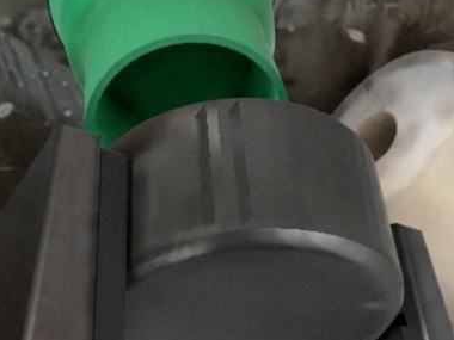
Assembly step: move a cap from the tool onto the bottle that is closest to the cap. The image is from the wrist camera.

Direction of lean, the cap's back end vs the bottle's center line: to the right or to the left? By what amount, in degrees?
Left, 6°
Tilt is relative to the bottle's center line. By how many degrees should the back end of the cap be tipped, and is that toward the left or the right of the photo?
6°, toward the right.
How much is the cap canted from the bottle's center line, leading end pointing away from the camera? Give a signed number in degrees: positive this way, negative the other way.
-11
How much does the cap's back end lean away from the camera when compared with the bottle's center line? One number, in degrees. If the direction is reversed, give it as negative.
11
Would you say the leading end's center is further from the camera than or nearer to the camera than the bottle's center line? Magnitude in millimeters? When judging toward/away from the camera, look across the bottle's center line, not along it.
Further, 1.8 mm
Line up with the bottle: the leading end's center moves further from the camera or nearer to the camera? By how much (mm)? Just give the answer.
Nearer, 1.8 mm
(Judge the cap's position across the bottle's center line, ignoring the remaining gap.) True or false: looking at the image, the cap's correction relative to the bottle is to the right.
False
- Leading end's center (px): x=232, y=195
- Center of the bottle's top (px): x=189, y=124
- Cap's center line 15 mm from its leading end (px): x=243, y=305
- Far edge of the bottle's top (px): x=206, y=198
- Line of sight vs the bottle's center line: 37°
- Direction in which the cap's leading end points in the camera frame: [-0.08, -0.76, 0.65]
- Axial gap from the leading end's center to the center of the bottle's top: 14.1 mm
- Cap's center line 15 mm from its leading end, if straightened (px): x=255, y=287
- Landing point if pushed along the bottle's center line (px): x=215, y=128
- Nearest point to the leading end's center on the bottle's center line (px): x=202, y=191
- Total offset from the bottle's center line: 3.8 mm
